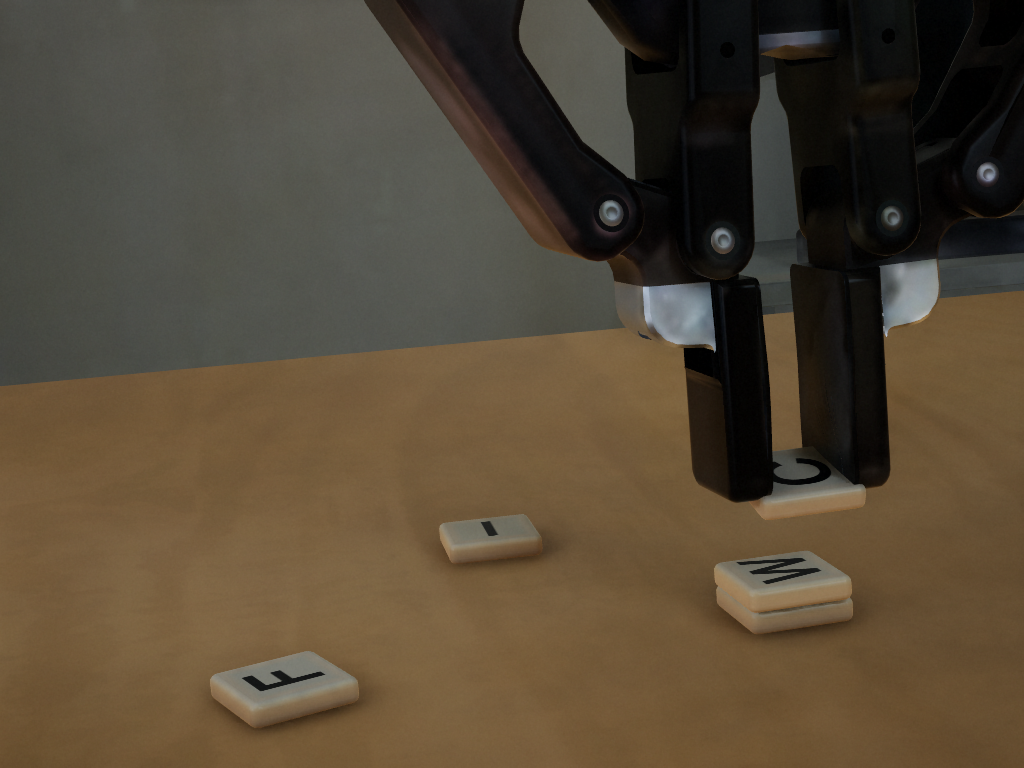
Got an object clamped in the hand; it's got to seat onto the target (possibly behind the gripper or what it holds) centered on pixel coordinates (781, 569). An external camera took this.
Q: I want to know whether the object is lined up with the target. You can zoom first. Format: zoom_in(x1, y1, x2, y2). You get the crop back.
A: zoom_in(650, 420, 910, 680)
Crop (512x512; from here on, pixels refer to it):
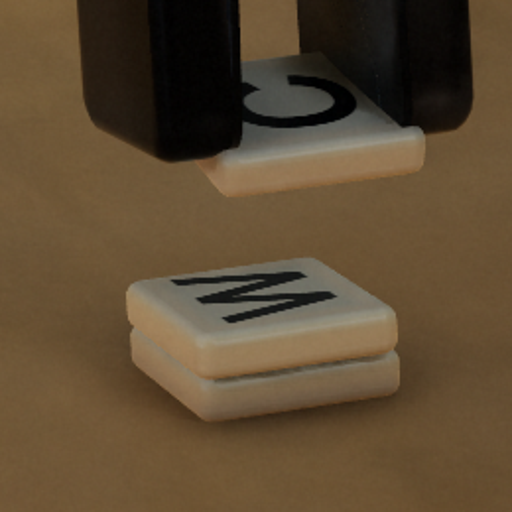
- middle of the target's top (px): (258, 293)
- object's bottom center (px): (285, 142)
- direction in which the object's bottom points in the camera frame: [0.02, 0.92, 0.39]
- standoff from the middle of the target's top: 13 mm
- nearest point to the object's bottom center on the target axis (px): (251, 146)
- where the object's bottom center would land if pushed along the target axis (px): (291, 289)

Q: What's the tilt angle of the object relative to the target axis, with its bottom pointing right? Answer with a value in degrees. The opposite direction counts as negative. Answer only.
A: -4

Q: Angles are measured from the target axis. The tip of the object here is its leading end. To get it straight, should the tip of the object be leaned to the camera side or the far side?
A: Lean it 11° to the camera side.

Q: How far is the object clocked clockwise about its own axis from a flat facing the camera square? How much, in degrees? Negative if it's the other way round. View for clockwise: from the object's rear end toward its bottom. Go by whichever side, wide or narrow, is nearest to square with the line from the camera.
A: -23

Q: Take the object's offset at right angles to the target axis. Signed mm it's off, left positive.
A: -3 mm

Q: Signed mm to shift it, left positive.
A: 3 mm

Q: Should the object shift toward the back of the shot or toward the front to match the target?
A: Toward the front

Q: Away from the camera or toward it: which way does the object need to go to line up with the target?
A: toward
